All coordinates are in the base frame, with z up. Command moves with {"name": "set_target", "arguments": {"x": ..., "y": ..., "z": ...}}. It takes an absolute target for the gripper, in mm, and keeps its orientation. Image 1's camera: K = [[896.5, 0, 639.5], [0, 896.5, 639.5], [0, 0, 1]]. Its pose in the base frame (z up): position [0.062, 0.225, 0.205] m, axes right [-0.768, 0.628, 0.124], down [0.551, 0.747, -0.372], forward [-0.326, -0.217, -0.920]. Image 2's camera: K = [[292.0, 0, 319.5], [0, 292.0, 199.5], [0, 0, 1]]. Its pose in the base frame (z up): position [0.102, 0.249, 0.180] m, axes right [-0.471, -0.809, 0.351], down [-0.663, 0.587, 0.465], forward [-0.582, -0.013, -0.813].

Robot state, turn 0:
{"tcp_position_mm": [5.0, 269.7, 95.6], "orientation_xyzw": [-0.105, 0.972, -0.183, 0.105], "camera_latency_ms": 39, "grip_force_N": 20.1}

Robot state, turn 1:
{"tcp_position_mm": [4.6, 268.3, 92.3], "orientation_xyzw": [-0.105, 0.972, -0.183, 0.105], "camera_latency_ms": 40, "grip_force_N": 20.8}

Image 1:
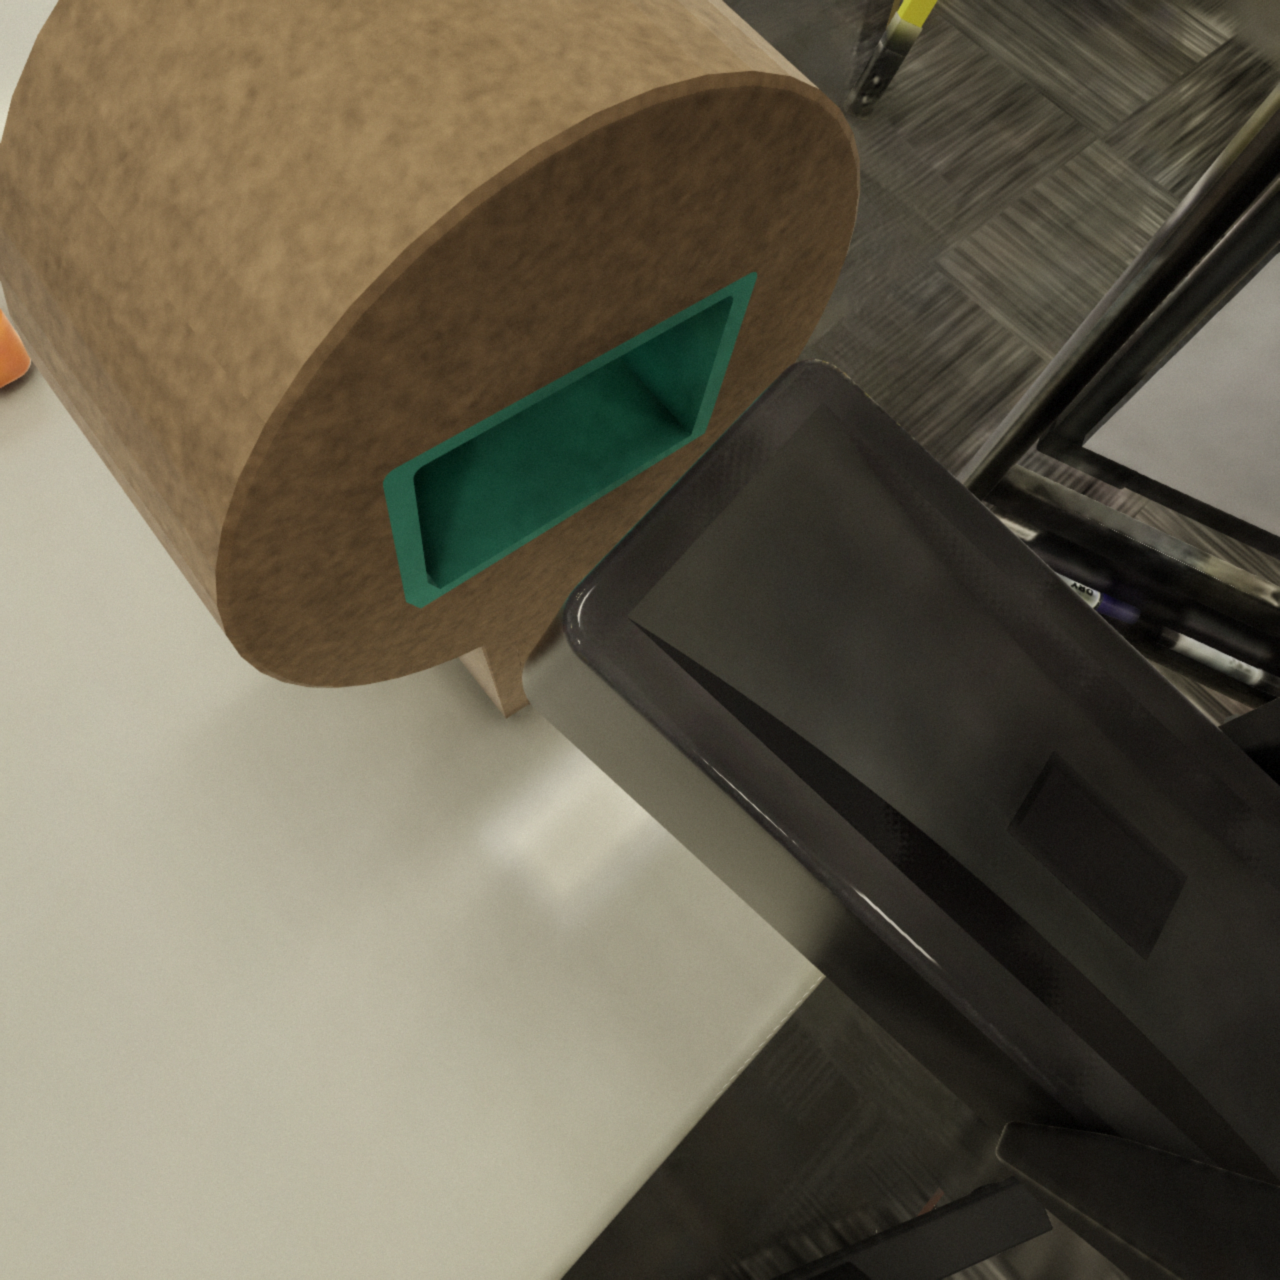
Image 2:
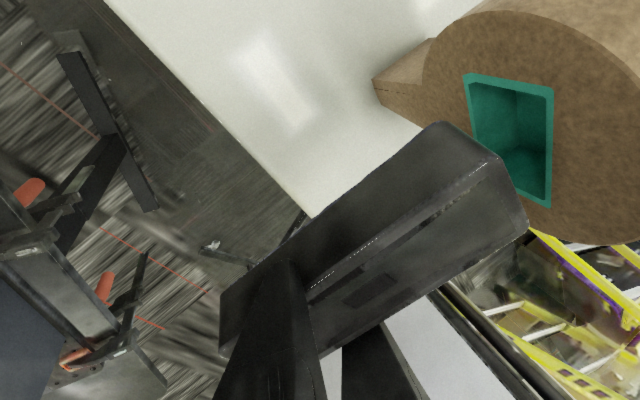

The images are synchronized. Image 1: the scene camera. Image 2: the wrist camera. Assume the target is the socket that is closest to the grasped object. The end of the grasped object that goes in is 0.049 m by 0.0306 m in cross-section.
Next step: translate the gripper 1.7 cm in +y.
{"name": "set_target", "arguments": {"x": 4.6, "y": 285.3, "z": 92.3}}
